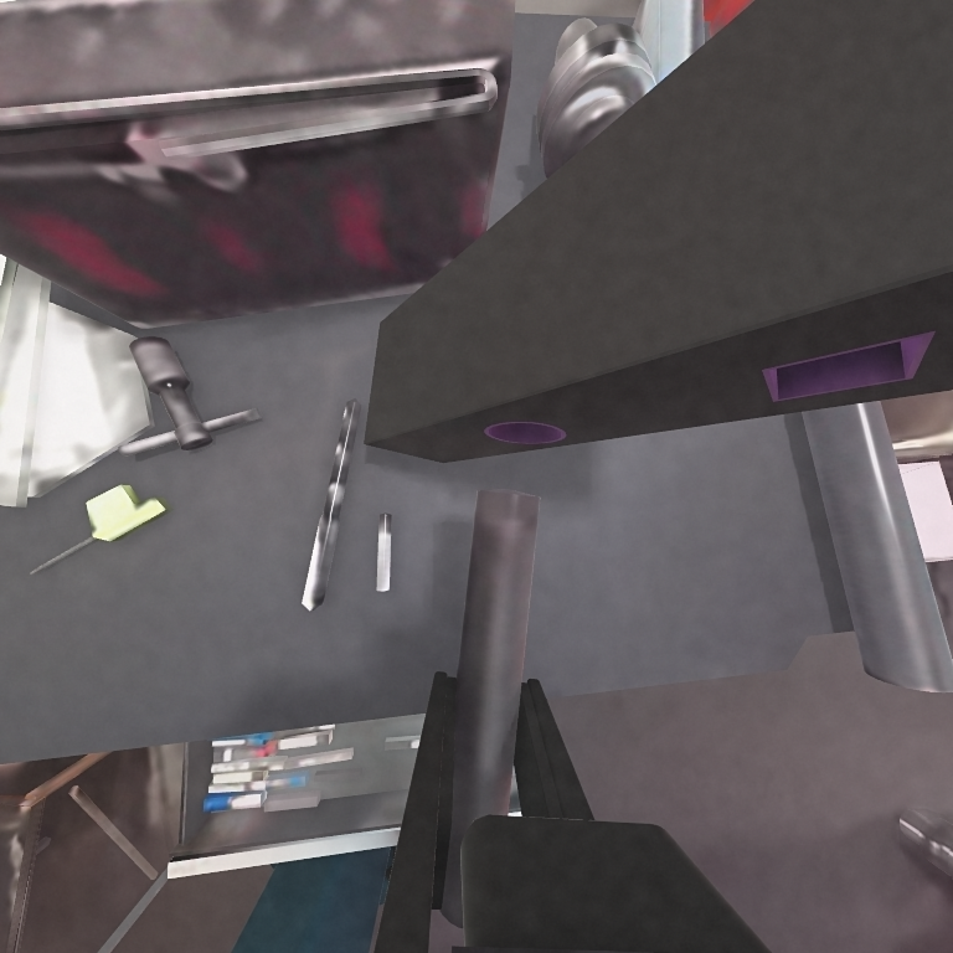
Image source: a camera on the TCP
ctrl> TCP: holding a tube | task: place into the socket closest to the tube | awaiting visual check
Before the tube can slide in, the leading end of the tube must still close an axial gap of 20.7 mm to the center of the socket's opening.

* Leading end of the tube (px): x=509, y=489
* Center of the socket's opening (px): x=524, y=434
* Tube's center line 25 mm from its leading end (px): x=500, y=565
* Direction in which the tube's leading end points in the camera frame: [0.11, -0.99, 0.04]
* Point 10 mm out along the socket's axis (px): x=523, y=461
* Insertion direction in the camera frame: [0.08, -0.99, 0.15]
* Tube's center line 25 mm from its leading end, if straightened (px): x=504, y=567
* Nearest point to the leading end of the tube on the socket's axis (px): x=521, y=492
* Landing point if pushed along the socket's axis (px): x=512, y=429

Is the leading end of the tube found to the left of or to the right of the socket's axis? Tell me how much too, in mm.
Left, 4.2 mm

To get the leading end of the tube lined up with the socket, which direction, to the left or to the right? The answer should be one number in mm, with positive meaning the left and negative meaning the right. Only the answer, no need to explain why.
-4.2

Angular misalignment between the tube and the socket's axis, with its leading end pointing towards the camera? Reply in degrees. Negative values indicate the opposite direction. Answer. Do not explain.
6.0

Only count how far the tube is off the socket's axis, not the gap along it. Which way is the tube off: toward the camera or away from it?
Toward the camera, 5.3 mm.

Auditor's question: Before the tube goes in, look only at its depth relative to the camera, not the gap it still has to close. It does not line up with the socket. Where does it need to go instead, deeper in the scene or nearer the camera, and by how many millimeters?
Deeper in the scene, 5.3 mm

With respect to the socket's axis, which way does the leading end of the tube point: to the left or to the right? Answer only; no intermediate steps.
Right

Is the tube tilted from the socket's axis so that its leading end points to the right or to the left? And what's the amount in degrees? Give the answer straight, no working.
Right, 2.5°
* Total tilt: 6.5°
